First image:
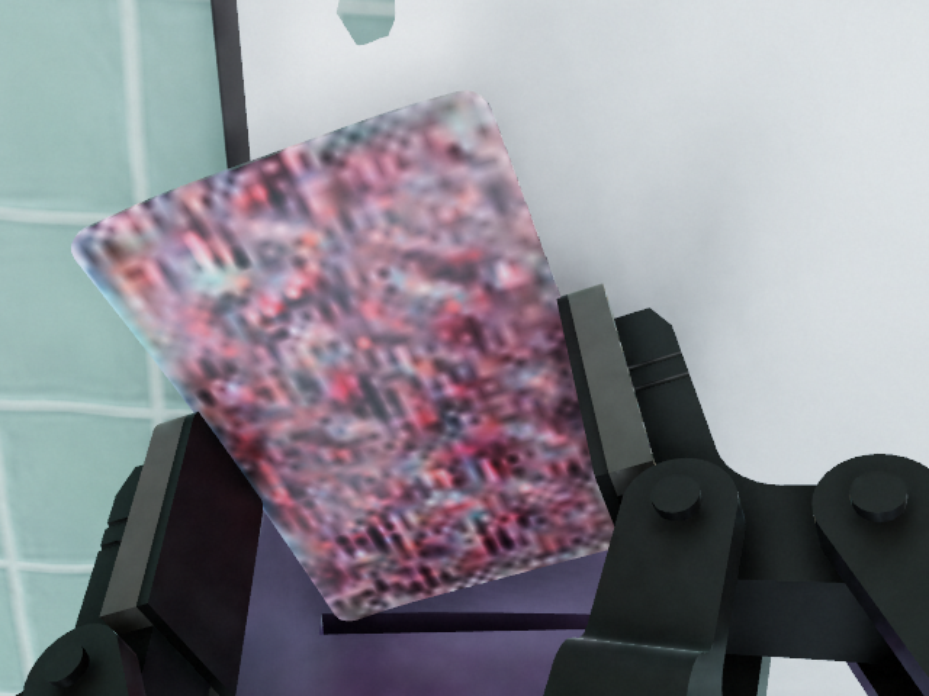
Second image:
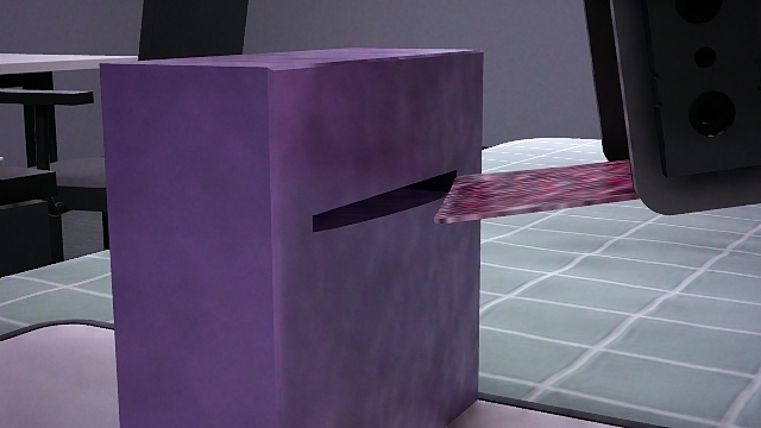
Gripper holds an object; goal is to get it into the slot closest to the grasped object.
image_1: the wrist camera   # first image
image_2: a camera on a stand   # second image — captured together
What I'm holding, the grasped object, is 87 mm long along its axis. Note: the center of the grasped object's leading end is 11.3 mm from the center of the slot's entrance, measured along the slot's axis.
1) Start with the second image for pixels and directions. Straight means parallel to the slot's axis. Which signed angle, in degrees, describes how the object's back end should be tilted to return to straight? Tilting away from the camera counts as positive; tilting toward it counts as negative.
-18.5°
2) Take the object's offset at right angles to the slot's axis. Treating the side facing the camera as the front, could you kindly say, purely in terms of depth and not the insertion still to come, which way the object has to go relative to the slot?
Toward the back
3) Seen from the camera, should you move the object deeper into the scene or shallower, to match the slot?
Deeper
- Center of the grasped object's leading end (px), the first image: [491, 579]
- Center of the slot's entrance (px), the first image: [487, 621]
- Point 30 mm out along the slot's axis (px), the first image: [489, 487]
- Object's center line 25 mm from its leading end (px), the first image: [441, 486]
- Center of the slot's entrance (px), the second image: [394, 202]
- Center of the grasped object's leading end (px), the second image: [445, 199]
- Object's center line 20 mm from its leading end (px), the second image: [551, 186]
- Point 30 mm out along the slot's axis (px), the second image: [540, 215]
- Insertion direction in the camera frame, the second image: [-0.88, -0.09, 0.46]
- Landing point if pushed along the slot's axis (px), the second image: [393, 194]
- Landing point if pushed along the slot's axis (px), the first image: [490, 627]
